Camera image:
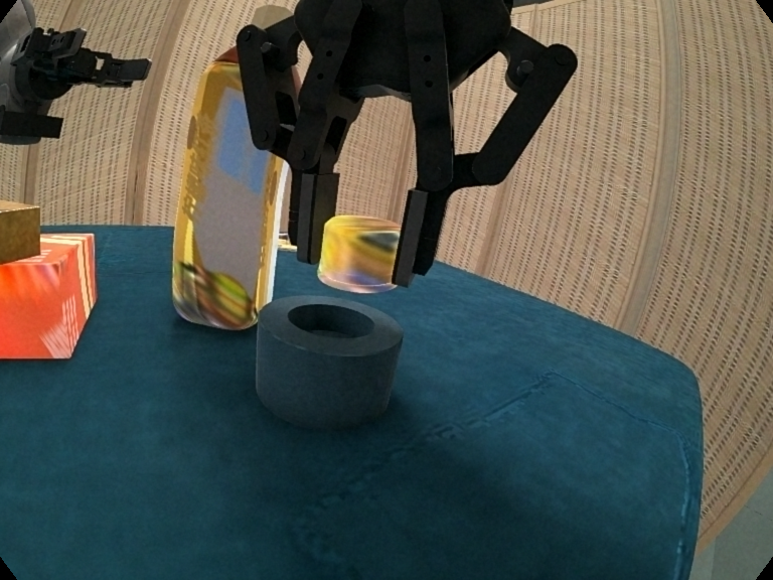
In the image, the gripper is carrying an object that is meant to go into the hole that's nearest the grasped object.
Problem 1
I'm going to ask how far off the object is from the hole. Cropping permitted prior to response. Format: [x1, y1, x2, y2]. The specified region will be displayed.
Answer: [240, 170, 440, 370]
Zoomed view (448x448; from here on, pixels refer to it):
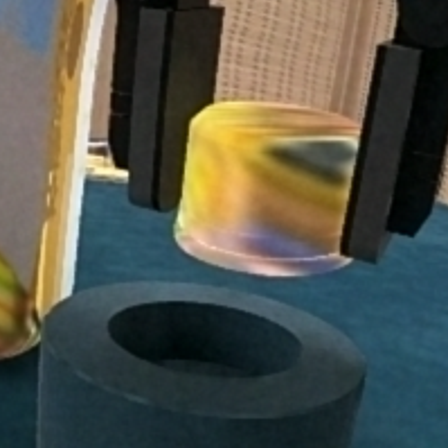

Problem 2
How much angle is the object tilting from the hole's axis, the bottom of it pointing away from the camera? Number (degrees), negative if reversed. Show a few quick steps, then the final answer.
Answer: If it were straight, the object would be seen about 77° from end-on
It's seen about 68° from end-on
Its upper end leans 77 - 68 = 9° closer to the camera, so its bottom points farther from the camera
So: 9
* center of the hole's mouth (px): (206, 335)
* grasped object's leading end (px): (265, 239)
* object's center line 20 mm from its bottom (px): (278, 138)
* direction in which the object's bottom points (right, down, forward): [-0.15, 0.90, 0.40]
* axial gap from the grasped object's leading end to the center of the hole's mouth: 21.4 mm
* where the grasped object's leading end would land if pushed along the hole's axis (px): (248, 342)
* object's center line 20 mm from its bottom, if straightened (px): (284, 136)
